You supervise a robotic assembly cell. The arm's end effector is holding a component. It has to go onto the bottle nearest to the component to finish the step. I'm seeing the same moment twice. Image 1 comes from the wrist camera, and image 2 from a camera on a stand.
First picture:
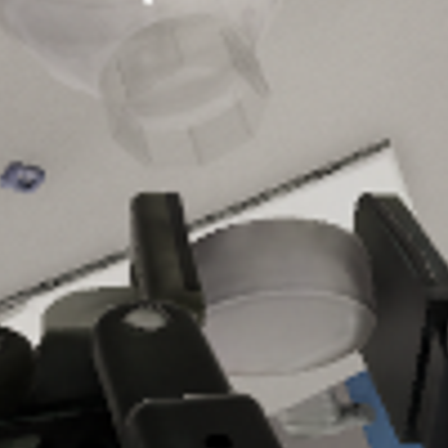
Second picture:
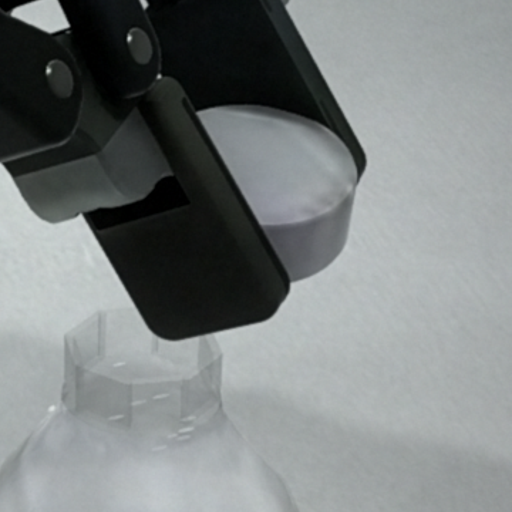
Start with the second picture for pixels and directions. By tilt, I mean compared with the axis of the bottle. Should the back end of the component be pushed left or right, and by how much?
Left, 2.7°

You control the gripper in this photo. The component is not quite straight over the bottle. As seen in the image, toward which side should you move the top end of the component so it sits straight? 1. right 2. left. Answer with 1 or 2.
2

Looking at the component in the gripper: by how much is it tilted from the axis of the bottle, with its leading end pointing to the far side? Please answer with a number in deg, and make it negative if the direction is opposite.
11.1

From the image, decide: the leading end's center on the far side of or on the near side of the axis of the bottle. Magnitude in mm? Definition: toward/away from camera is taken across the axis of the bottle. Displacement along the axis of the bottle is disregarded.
3.0 mm to the far side
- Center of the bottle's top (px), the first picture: (192, 117)
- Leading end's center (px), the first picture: (268, 265)
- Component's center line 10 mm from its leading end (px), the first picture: (274, 326)
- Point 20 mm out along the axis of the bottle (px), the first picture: (225, 223)
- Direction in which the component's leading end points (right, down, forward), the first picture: [0.00, -0.77, 0.64]
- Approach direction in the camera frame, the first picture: [-0.17, -0.69, 0.71]
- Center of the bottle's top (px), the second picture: (142, 343)
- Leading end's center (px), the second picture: (247, 225)
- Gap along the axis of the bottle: 19.3 mm
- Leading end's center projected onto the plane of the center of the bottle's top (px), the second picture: (241, 337)
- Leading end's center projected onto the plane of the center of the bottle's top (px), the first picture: (236, 167)
